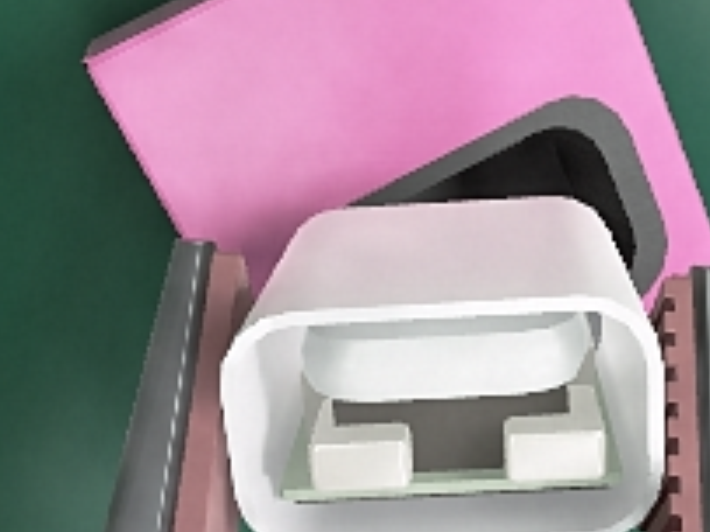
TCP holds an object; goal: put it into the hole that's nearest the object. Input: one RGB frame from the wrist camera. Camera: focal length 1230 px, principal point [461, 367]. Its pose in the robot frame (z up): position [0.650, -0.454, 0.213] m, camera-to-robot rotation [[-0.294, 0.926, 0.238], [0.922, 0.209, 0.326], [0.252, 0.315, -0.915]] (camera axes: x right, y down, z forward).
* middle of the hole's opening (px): [488, 261]
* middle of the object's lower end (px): [451, 294]
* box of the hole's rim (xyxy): [333, 127, 634, 390]
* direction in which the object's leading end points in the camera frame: [0.01, -0.36, 0.93]
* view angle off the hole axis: 21°
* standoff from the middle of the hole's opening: 19.4 mm
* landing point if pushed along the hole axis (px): [420, 260]
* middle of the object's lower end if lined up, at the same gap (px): [526, 294]
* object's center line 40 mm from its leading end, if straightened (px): [544, 394]
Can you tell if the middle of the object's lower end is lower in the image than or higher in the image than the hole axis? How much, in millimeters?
higher, 0.8 mm
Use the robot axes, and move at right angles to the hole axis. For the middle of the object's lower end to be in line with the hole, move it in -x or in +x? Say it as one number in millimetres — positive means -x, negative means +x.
+2.5
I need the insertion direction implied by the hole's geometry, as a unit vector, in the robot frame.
[0.00, 0.00, -1.00]
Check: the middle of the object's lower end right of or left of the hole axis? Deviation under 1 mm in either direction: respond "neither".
left
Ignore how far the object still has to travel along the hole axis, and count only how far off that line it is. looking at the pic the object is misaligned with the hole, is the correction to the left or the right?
to the right
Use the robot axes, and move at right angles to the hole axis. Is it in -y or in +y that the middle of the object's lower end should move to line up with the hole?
+y
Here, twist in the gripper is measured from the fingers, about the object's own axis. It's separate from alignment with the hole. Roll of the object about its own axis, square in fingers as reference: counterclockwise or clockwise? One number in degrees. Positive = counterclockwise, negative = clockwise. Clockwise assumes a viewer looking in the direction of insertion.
+6
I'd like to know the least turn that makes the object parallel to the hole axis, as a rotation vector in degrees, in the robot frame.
[-14, -7, 0]
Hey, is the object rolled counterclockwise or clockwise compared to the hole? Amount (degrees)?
clockwise, 21°
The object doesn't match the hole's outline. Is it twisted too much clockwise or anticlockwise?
clockwise
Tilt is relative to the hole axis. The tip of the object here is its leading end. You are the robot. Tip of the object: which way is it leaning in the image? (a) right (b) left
a
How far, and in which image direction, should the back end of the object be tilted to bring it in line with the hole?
15° to the right
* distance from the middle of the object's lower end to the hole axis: 10.6 mm
